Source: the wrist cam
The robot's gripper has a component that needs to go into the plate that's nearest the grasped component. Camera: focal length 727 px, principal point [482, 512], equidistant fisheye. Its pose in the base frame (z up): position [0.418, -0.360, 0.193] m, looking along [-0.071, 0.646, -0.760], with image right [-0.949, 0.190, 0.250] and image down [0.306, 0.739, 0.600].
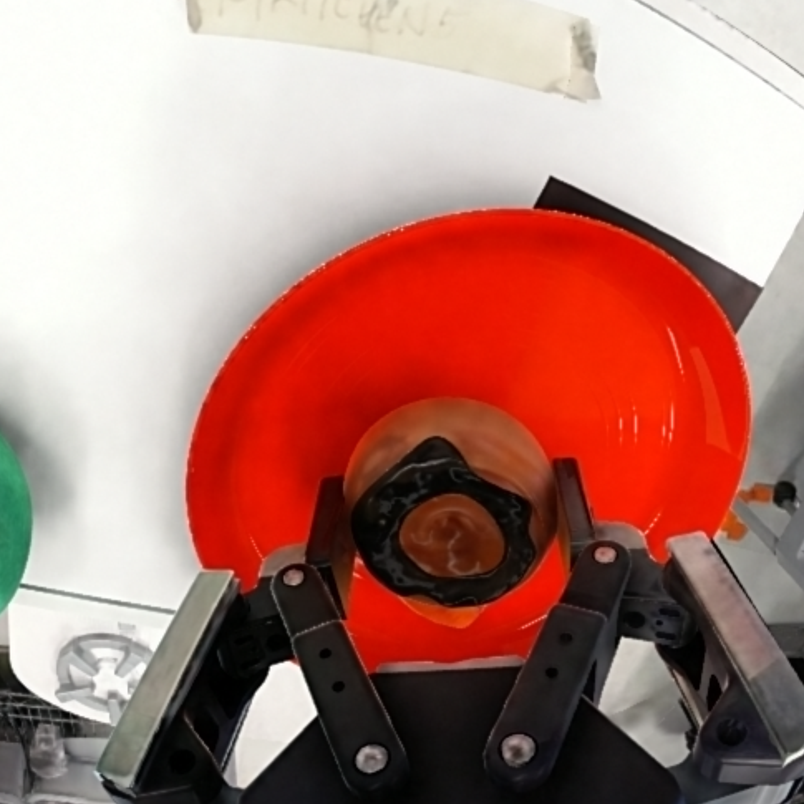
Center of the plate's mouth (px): [487, 501]
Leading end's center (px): [452, 483]
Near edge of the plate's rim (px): [383, 237]
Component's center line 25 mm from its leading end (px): [452, 541]
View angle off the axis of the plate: 39.9°
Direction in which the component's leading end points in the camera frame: [-0.04, -0.64, 0.77]
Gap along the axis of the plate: 6.3 mm
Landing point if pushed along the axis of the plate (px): [447, 471]
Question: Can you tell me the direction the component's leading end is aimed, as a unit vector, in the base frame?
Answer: [-0.22, 0.02, -0.98]
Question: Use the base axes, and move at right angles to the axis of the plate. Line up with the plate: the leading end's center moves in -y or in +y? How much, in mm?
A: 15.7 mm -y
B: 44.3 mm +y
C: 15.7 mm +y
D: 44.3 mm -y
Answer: C
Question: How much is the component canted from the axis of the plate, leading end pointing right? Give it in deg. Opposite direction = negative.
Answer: 12.3
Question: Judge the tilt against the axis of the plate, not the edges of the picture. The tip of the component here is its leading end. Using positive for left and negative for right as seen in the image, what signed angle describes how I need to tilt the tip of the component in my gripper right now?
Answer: 12.3°
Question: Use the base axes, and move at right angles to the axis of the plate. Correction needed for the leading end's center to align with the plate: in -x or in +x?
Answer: -x
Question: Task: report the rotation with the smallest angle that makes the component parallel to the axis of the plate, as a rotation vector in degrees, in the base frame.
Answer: [-1, -12, 0]
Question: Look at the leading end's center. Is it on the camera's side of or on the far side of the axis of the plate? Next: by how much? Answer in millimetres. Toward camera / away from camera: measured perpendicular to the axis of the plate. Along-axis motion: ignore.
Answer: Camera's side, 16.6 mm
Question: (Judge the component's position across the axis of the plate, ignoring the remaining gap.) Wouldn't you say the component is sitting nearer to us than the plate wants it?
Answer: Yes
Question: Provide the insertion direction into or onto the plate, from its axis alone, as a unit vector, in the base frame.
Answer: [0.00, 0.00, -1.00]
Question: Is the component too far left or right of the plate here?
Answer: left
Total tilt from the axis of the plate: 12.5°
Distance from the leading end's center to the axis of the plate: 18.3 mm
